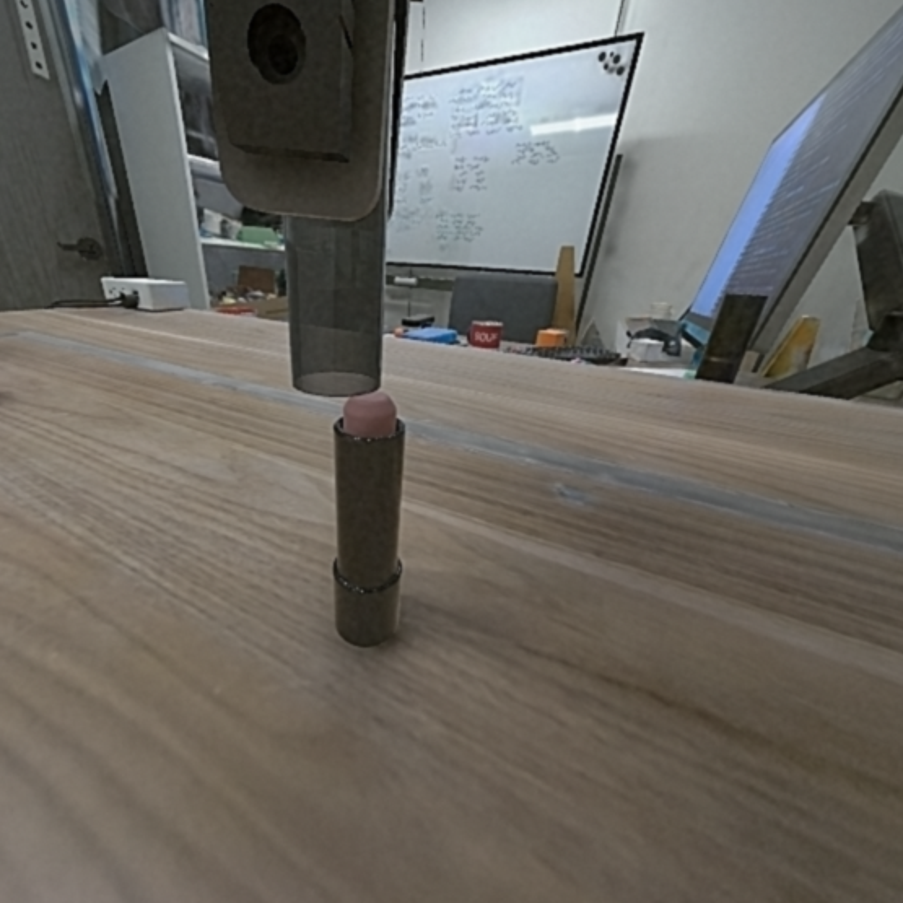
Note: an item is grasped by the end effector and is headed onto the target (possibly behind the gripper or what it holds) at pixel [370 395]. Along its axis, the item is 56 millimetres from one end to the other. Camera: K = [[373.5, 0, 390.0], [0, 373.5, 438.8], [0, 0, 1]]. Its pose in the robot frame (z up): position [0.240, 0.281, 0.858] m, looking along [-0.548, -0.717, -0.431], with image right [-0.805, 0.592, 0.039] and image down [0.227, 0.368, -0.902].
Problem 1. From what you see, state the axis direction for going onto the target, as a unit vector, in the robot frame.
[0.00, 0.00, -1.00]

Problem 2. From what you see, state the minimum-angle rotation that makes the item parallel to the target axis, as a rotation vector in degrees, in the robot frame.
[0, 1, 0]

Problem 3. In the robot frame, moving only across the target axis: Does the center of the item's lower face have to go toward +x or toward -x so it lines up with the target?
-x

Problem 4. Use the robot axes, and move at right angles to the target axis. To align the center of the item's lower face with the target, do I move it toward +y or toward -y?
+y

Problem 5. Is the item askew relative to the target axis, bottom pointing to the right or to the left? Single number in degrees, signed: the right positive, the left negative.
-1

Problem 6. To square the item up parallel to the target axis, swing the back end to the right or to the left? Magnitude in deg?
1° left

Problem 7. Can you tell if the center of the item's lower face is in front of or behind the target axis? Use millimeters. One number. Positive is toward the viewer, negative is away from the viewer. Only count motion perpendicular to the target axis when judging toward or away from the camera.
-1.2

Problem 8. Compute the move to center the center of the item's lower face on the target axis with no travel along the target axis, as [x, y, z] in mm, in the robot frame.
[-5.3, 4.6, 0.0]

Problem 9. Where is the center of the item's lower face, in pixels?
(337, 383)

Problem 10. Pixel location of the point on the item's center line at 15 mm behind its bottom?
(336, 308)

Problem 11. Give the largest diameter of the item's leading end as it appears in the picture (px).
89

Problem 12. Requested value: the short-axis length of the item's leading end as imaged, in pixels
26

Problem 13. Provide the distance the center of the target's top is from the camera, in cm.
8.0 cm

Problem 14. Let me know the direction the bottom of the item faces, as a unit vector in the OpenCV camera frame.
[-0.05, 0.91, 0.42]

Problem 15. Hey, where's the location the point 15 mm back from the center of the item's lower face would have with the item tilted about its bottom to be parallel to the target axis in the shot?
(335, 308)

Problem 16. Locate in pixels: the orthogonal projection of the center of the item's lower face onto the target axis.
(370, 385)

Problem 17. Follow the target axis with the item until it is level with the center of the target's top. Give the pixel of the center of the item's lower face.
(337, 393)
